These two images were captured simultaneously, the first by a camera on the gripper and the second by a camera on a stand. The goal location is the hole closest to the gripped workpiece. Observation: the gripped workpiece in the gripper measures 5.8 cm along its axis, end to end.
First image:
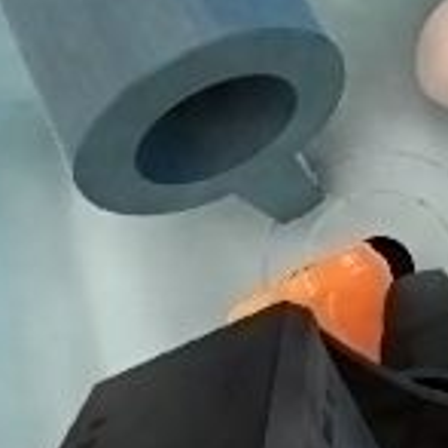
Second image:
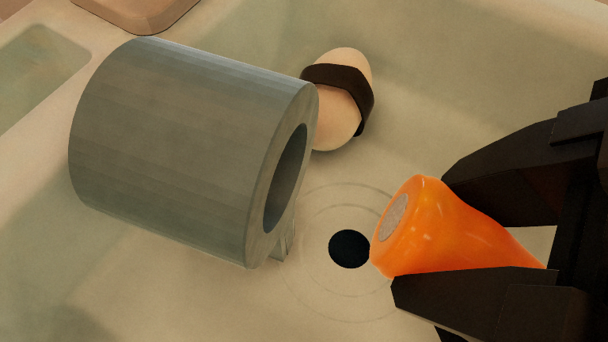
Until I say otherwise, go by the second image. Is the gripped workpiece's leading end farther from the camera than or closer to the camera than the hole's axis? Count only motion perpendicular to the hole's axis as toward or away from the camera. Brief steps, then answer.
The second image: leading end at (391, 216), hole at (286, 178)
The first image: leading end at (295, 274), hole at (218, 132)
Let g be the gap along the axis, d the offset away from the second image's camera, and s the offset downward in the second image
s ≈ 0.8 mm
In the second image it looks 32.8 mm out along the axis: 0.98 g + 0.21 d = 32.8
In the first image it looks 0.6 mm across the axis (right is positive): 0.6 d - 0.8 s = 0.6
Solving: g = 33.0 mm, d = 2.1 mm
So: Farther

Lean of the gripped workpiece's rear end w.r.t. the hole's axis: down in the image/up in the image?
Down

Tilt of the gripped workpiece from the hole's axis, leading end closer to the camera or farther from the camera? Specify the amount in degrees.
Closer, 13°
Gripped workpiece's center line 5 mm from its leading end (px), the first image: (307, 298)
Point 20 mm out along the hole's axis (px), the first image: (261, 215)
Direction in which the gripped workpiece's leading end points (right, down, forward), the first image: [-0.47, -0.88, 0.07]
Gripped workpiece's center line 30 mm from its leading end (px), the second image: (480, 264)
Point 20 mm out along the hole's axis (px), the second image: (349, 199)
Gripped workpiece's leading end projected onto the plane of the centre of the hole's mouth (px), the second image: (287, 181)
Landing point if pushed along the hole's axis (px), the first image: (223, 136)

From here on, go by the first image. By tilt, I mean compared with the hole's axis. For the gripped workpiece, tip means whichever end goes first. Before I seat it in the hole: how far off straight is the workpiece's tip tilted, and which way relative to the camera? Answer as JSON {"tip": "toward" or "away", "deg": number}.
{"tip": "toward", "deg": 16}

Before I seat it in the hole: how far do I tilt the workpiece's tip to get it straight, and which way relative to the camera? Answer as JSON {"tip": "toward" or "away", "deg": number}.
{"tip": "away", "deg": 16}
